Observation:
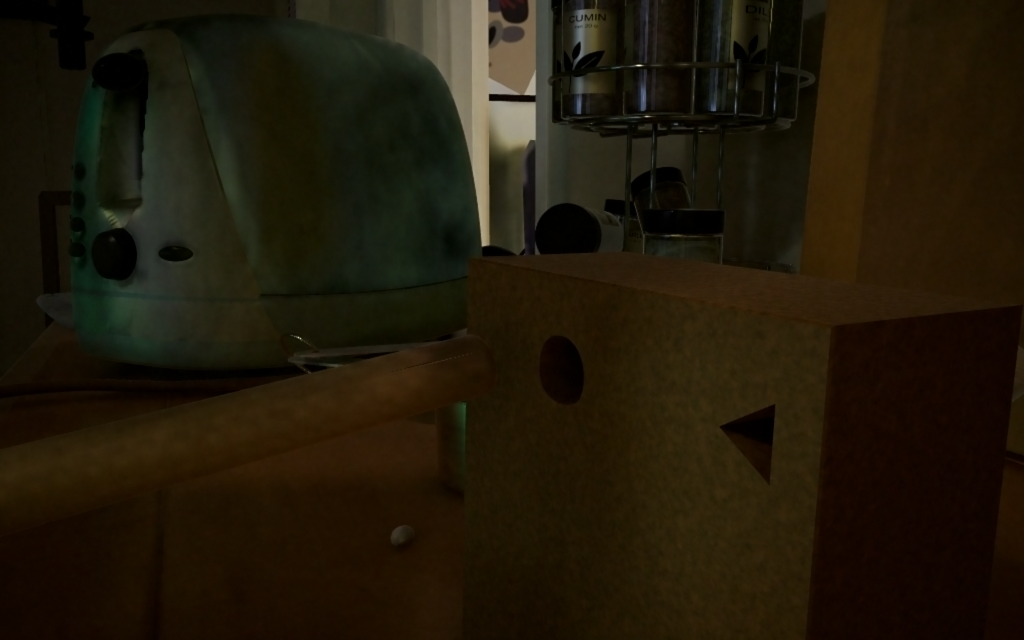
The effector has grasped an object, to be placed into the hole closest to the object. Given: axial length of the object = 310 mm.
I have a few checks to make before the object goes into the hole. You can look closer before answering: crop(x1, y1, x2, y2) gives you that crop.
crop(320, 160, 650, 490)
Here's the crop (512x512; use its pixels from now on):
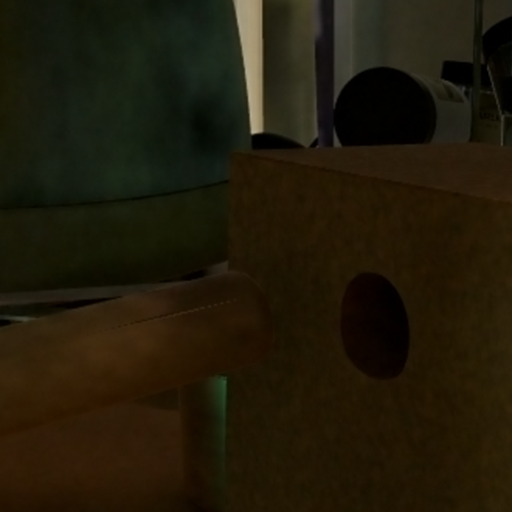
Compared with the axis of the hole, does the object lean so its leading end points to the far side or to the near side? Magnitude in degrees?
2° to the near side
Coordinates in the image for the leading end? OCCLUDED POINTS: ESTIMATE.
[260, 315]
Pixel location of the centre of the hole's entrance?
[373, 328]
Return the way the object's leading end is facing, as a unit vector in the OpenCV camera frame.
[0.84, -0.20, 0.50]
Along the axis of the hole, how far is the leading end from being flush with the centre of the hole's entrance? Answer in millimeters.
15.0 mm
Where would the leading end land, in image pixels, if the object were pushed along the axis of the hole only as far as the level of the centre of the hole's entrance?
[372, 302]
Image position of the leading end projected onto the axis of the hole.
[261, 342]
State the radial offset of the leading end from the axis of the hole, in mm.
3.0
